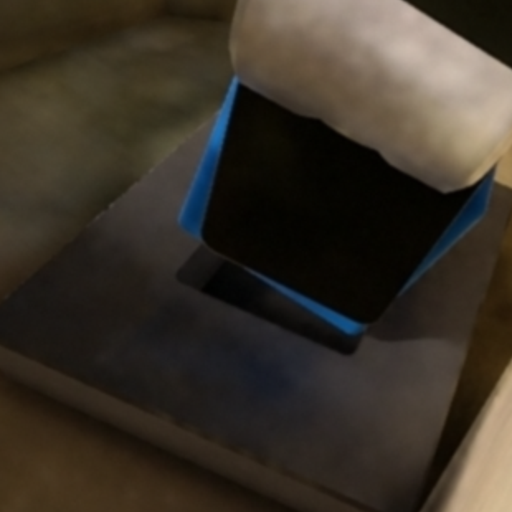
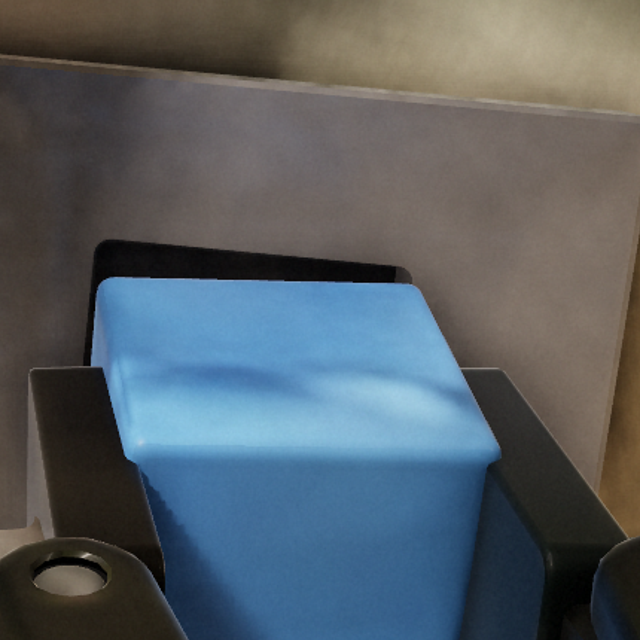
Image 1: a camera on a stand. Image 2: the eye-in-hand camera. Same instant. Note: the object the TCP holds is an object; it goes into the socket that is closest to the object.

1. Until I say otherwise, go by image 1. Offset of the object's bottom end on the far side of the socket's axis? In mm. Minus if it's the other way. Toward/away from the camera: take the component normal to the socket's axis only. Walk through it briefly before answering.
Image 1: leading end at [309, 223], socket at [308, 247]
Image 2: leading end at [242, 408], socket at [237, 399]
Let g be the gap along the axis, d the offset away from image 1's camera, and s the offset to the right in image 1
s ≈ -0.3 mm
In image 1 it looks 3.8 mm out along the axis: 0.64 g + 0.77 d = 3.8
In image 2 it looks 0.2 mm across the axis (right is positive): 1.0 d - 0.07 s = 0.2
Solving: g = 5.7 mm, d = 0.2 mm
=> 0.2
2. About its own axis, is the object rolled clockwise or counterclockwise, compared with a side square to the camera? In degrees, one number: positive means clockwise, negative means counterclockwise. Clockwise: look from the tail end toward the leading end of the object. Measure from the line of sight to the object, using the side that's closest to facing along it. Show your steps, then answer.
Across its leading end, its midline runs from [229, 169] to [383, 273]
Square to the camera, that would run from [229, 168] to [383, 273]
So it's rolled about 1° counterclockwise
=> -1
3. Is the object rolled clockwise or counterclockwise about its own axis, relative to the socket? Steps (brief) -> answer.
Across its leading end, its midline runs from [229, 169] to [383, 273]
Matched to the socket, that would run from [231, 167] to [382, 275]
So it's rolled about 2° counterclockwise
=> Counterclockwise
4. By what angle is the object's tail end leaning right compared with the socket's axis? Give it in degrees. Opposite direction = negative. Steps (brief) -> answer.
Leading end at [309, 223]
10 mm back along its center line: [338, 180]
If it were straight, that would be at [315, 173]
The difference has a component of 24.4 px right
At about 7.33 px/mm, that's 24.4 / 7.33 = 3.3 mm
Its tail end leans asin(3.3 / 10) = 19° that way, so its leading end points left
=> 19
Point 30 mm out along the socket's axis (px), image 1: [328, 81]
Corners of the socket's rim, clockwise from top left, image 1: [274, 161], [419, 223], [352, 358], [170, 278]
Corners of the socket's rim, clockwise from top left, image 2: [95, 237], [414, 267], [375, 558], [66, 526]
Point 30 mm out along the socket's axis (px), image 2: [263, 473]
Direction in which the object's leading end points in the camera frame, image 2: [-0.04, -0.50, 0.86]
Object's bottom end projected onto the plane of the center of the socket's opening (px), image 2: [238, 396]
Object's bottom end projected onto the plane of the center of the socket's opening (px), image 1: [306, 246]
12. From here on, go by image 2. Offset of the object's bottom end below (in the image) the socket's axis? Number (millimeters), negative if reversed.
-0.3
